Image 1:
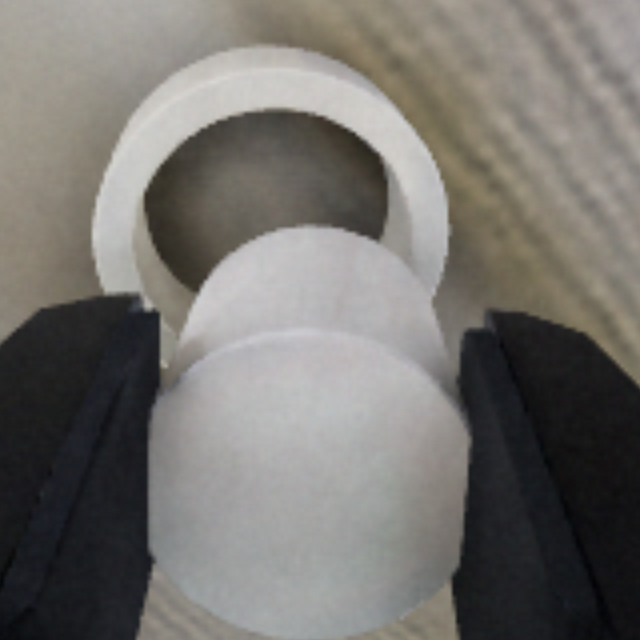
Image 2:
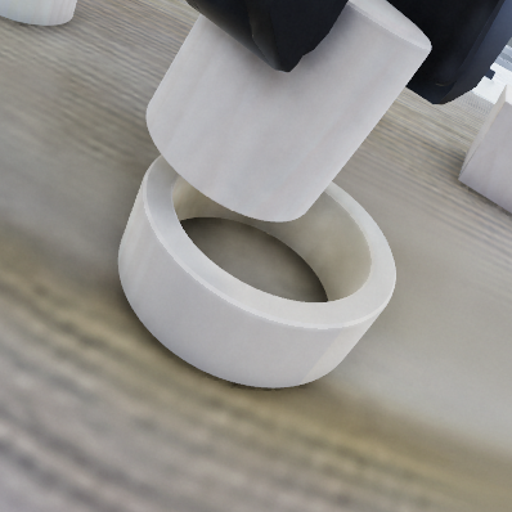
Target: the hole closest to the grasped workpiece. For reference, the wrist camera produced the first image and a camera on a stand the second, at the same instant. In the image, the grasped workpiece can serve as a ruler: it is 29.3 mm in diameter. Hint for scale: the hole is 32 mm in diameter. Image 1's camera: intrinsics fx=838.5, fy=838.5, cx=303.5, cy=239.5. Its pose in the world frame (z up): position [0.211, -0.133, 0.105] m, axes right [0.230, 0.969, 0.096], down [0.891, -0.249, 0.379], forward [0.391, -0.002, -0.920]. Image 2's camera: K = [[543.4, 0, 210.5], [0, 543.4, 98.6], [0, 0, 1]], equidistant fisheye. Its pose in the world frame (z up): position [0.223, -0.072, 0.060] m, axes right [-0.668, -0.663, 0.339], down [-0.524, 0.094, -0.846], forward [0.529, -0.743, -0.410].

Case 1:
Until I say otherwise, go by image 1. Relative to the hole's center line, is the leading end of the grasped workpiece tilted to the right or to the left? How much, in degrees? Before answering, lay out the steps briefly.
Leading end at [312, 346]
30 mm back along its center line: [306, 490]
If it were straight, that would be at [350, 523]
The difference has a component of 36.9 px to the left
At about 12.01 px/mm, that's 36.9 / 12.01 = 3.1 mm
Its back end leans asin(3.1 / 30) = 6° that way, so its leading end points to the right
Final answer: Right, 6°
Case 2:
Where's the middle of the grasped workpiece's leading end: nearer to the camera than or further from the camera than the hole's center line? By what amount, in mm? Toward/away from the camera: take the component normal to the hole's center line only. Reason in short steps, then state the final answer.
Image 1: leading end at [312, 346], hole at [275, 247]
Image 2: leading end at [231, 151], hole at [277, 218]
Let g be the gap along the axis, d the offset away from image 1's camera, and s the offset to the right in image 1
s ≈ 2.1 mm
In image 1 it looks 12.1 mm out along the axis: 0.39 g + 0.92 d - 0.03 s = 12.1
In image 2 it looks 5.6 mm out along the axis: 0.84 g + 0.24 d - 0.49 s = 5.6
Solving: g = 4.7 mm, d = 11.2 mm
Final answer: Further, 11.2 mm
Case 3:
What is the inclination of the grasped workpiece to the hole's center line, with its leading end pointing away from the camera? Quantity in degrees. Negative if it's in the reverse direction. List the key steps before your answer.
If it were straight, the grasped workpiece would be seen about 30° from end-on
It's seen about 23° from end-on
Its back end leans 30 - 23 = 7° nearer to the camera, so its leading end points further from the camera
Final answer: 7
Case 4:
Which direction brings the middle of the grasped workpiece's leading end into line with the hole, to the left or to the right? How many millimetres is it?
Left, 2.1 mm
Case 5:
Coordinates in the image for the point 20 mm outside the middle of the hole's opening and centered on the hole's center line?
[288, 329]
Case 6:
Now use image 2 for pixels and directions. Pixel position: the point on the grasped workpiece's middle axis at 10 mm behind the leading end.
[266, 101]
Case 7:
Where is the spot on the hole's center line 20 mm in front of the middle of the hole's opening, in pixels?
[335, 106]
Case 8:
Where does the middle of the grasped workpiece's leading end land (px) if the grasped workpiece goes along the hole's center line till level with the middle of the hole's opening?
[220, 176]
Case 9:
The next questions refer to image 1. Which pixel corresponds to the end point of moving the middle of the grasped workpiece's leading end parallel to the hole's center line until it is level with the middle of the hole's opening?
[308, 326]
